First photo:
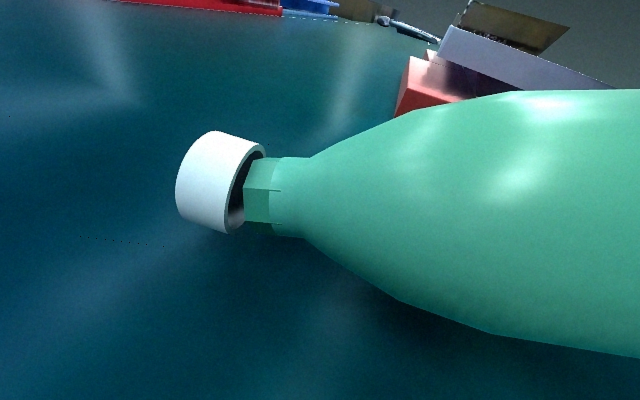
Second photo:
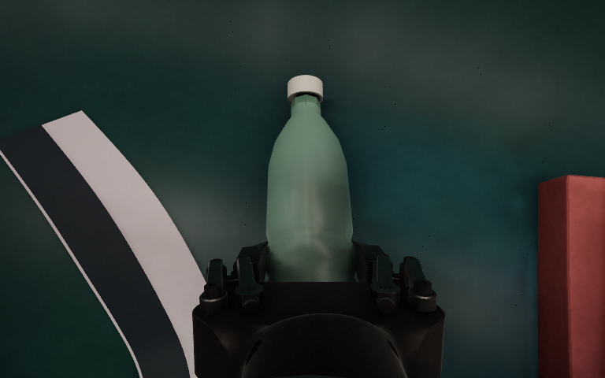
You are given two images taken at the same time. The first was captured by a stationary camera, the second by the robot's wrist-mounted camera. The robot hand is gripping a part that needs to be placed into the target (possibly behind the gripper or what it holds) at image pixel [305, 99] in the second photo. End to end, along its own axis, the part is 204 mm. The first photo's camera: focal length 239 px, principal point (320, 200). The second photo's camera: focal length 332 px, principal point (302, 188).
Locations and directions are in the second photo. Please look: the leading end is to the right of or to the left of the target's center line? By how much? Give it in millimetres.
0 mm
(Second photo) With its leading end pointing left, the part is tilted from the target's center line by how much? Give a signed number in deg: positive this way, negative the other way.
+1
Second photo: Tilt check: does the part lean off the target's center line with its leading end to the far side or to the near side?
Far side
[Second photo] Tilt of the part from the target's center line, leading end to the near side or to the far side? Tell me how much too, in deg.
Far side, 17°
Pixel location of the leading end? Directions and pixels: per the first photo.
(261, 194)
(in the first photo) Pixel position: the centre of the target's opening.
(248, 189)
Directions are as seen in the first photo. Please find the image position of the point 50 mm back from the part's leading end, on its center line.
(424, 207)
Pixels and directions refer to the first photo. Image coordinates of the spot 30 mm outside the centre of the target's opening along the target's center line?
(335, 217)
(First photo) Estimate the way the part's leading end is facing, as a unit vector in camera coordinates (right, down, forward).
[-0.98, -0.08, 0.20]
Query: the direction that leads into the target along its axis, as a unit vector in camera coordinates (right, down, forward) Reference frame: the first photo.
[-0.95, -0.30, 0.02]
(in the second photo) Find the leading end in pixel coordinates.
(305, 104)
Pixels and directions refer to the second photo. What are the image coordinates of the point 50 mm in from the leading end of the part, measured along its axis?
(307, 153)
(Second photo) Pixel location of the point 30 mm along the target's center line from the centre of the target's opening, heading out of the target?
(305, 132)
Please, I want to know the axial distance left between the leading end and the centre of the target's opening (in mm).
5 mm
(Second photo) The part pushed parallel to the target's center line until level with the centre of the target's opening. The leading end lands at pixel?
(305, 99)
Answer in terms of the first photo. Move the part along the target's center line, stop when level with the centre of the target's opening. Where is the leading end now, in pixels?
(248, 190)
